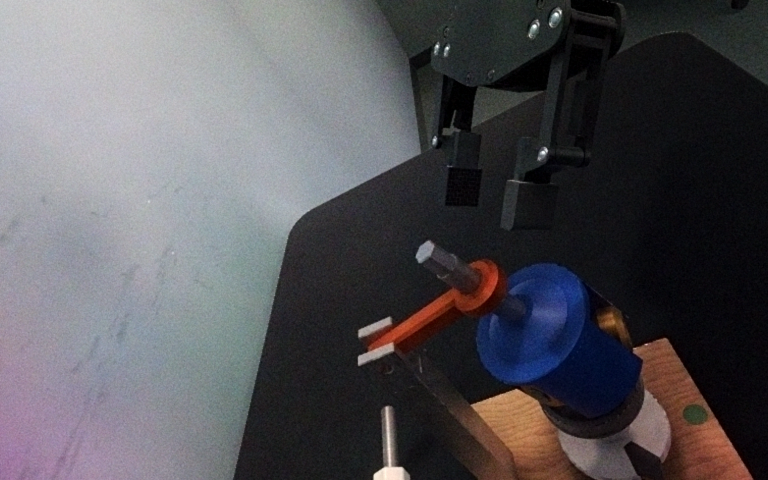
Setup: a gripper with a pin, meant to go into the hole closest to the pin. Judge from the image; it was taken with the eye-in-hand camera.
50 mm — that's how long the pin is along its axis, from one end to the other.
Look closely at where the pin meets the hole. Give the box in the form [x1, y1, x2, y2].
[290, 290, 480, 480]
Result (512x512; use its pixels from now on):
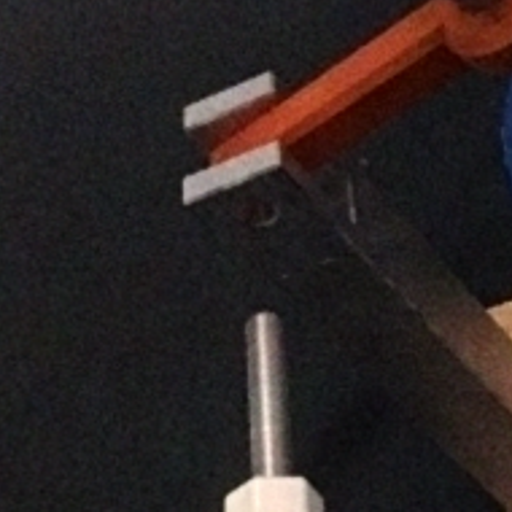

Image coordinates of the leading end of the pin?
(264, 319)

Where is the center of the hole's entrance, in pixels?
(258, 213)

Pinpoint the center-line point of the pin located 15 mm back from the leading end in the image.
(269, 408)

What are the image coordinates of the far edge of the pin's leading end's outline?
(264, 329)

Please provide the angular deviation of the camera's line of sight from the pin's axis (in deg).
59

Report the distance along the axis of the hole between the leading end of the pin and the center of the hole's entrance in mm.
26 mm

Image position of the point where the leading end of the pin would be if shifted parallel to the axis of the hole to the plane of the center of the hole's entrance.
(259, 187)

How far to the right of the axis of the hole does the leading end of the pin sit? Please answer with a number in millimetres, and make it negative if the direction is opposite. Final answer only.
0

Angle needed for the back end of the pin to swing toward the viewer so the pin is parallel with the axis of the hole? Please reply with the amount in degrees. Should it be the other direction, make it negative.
+1

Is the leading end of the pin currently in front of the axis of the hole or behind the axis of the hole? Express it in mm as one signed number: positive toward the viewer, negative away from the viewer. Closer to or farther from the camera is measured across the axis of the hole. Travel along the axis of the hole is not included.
+7

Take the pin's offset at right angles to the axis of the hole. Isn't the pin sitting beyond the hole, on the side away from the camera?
No
